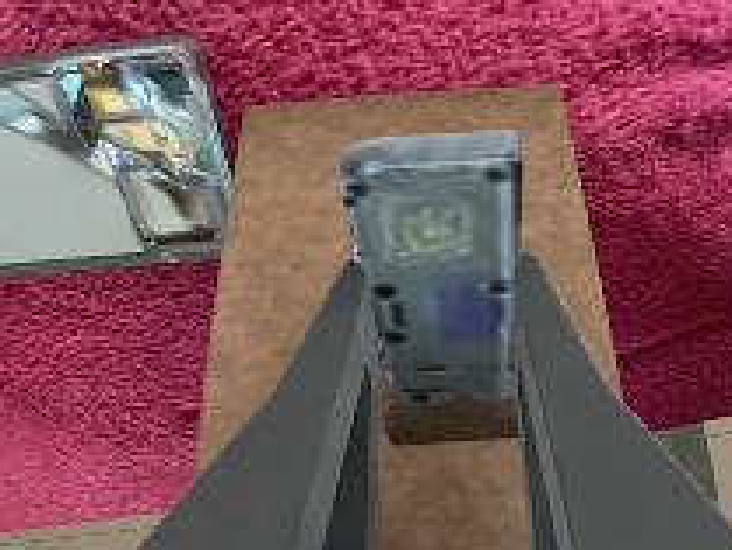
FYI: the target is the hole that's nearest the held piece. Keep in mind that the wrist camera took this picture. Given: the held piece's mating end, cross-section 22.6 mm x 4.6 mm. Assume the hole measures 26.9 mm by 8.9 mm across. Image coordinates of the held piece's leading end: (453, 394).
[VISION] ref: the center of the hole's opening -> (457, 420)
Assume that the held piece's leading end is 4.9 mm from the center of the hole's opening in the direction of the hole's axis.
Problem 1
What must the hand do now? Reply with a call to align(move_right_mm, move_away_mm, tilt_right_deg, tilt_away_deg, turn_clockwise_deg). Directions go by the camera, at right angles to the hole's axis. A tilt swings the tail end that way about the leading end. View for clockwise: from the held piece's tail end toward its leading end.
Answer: align(0.4, -2.4, 1, 8, -2)
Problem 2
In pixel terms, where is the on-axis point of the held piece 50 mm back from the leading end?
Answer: (433, 228)
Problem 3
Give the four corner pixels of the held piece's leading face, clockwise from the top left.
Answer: (401, 385), (505, 380), (506, 404), (401, 409)
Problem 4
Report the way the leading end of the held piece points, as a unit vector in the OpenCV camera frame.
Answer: [0.04, 0.51, 0.86]
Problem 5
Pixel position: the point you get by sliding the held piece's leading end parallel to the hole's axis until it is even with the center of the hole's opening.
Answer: (454, 409)
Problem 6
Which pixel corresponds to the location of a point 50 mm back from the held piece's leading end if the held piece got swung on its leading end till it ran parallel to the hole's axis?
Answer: (437, 188)
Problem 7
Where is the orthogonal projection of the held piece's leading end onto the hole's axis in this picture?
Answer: (456, 406)
